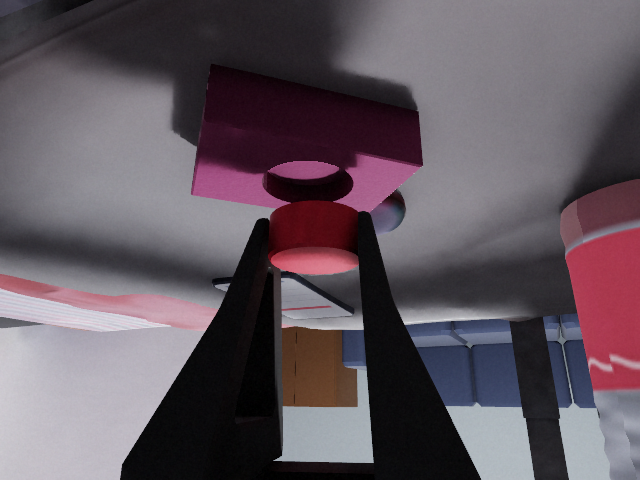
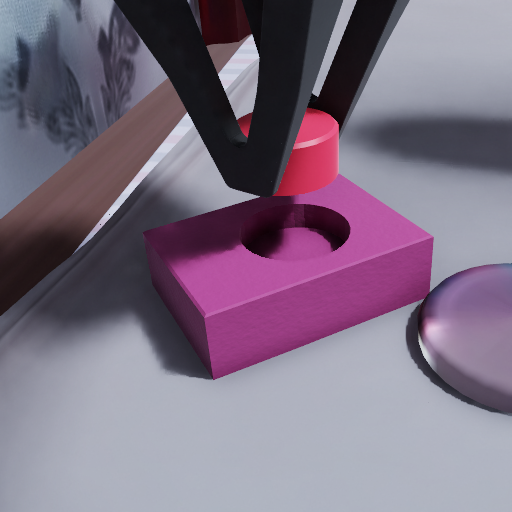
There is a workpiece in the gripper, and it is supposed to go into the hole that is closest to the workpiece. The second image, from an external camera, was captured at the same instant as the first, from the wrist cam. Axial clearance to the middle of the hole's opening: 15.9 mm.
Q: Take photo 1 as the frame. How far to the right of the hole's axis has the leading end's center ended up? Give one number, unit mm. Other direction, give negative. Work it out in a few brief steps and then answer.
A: Leading end at (315, 220), hole at (307, 184)
Gap along the axis ≈ 15.9 mm
Pushed straight in, it lands at (316, 177)
Its miss has a component of 8.7 px to the right
Scale that way ≈ 2.91 px/mm
Offset = 8.7 / 2.91 = 3.0 mm
Final answer: 3.0
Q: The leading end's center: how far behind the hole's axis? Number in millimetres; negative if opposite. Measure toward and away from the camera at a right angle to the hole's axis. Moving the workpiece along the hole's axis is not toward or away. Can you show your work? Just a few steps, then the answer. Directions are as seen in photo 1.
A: Photo 1: leading end at (315, 220), hole at (307, 184)
Photo 2: leading end at (285, 171), hole at (294, 230)
Let g be the gap along the axis, d the offset away from photo 1's camera, and s the offset to the right in photo 1
s ≈ 3.0 mm
In photo 1 it looks 11.5 mm out along the axis: 0.88 g + 0.47 d - 0.01 s = 11.5
In photo 2 it looks 16.7 mm out along the axis: 0.86 g - 0.35 d + 0.36 s = 16.7
Solving: g = 16.0 mm, d = -5.4 mm
Final answer: -5.4
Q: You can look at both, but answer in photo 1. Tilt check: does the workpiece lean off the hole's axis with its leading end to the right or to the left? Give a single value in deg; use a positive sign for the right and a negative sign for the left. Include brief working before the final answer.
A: Leading end at (315, 220)
10 mm back along its center line: (315, 249)
If it were straight, that would be at (315, 249)
The difference has a component of 0.3 px to the right
At about 3.16 px/mm, that's 0.3 / 3.16 = 0.1 mm
Its tail end leans asin(0.1 / 10) = 1° that way, so its leading end points to the left
Final answer: -1
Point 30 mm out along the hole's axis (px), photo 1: (305, 267)
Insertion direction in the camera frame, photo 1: [0.01, -0.93, 0.36]
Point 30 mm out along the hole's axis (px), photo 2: (289, 132)
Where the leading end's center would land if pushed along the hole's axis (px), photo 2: (288, 220)
